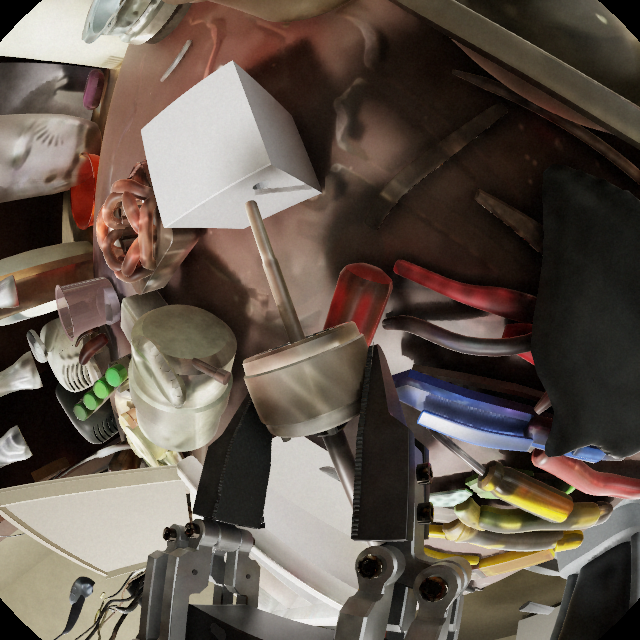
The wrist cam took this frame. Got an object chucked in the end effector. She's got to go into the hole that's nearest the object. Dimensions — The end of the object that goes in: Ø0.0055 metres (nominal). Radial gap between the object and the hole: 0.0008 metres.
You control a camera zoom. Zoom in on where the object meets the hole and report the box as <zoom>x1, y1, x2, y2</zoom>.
<zoom>190, 150, 310, 270</zoom>
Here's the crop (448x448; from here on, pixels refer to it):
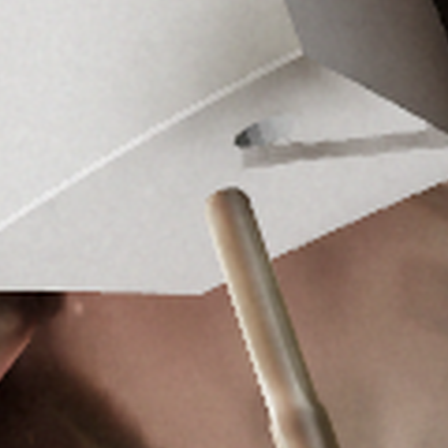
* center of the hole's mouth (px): (268, 131)
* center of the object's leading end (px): (224, 197)
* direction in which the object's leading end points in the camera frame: [-0.34, -0.94, 0.02]
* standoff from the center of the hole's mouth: 0.0043 m
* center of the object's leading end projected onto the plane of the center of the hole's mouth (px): (211, 160)

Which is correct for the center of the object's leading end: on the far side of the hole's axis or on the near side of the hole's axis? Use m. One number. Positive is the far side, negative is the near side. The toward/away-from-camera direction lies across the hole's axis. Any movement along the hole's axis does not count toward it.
0.0026

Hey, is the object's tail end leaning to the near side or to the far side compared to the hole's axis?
near side

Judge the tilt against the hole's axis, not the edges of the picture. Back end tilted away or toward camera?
toward
